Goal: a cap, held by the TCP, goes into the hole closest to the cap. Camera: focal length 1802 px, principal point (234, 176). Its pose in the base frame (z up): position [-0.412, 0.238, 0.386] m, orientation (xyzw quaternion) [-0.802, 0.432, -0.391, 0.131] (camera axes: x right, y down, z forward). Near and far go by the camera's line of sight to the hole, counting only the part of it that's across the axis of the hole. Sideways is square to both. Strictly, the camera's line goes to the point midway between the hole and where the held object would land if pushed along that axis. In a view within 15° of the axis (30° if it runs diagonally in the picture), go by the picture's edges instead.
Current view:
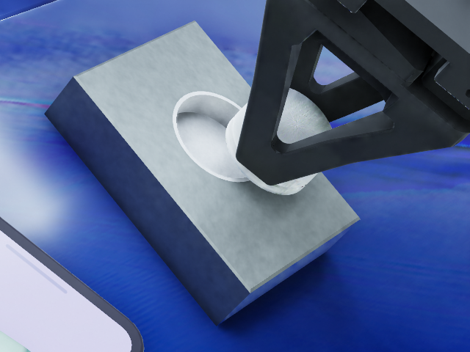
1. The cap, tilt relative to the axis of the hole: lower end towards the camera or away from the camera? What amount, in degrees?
Towards, 1.4 deg
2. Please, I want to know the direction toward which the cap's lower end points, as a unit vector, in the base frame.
[-0.02, 0.02, -1.00]
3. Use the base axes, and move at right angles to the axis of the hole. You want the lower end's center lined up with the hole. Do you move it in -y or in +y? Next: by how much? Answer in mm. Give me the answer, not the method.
+y, 14.7 mm
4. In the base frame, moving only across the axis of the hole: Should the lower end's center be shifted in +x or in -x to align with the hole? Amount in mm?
-x, 1.1 mm
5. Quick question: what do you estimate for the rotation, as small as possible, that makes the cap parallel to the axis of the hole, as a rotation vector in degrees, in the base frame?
[-1, -1, 0]
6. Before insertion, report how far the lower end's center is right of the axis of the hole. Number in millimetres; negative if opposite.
14.4
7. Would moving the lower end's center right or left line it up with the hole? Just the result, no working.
Left
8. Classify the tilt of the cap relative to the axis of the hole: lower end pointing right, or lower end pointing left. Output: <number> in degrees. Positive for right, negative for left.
-1.0
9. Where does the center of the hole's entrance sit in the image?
(220, 136)
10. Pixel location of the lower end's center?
(267, 153)
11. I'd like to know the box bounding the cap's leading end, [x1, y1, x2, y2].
[225, 112, 308, 194]
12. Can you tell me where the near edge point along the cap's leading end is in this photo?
(246, 176)
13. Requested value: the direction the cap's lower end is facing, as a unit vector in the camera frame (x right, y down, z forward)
[-0.54, 0.55, 0.64]
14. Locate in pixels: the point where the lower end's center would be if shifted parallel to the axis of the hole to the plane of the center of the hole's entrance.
(259, 162)
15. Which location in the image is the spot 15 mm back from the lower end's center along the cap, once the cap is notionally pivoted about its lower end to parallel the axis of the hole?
(293, 126)
